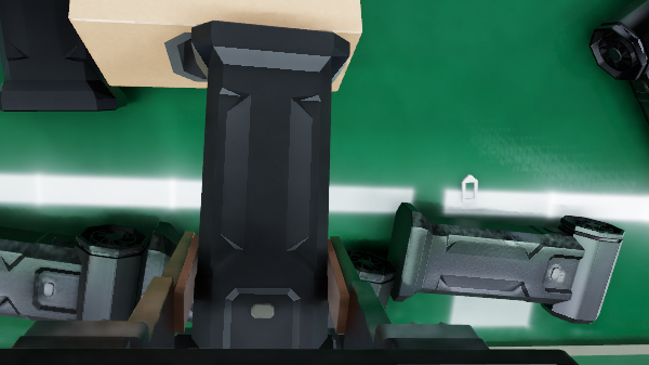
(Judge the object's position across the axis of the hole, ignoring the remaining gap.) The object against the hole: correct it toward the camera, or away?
away
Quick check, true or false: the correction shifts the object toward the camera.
False
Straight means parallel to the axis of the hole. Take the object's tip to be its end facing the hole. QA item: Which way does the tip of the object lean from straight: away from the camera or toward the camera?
The tip leans 7° toward the camera.
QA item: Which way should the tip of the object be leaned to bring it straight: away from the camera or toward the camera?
The tip should be leaned 7° away from the camera.
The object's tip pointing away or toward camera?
toward
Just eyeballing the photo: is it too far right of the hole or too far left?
It's too far right.
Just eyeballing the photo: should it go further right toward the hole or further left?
It should go further left.
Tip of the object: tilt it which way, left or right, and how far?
3° to the left
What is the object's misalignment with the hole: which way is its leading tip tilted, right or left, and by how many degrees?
Right, 3 degrees
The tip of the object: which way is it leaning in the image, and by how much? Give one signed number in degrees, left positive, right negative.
-3°
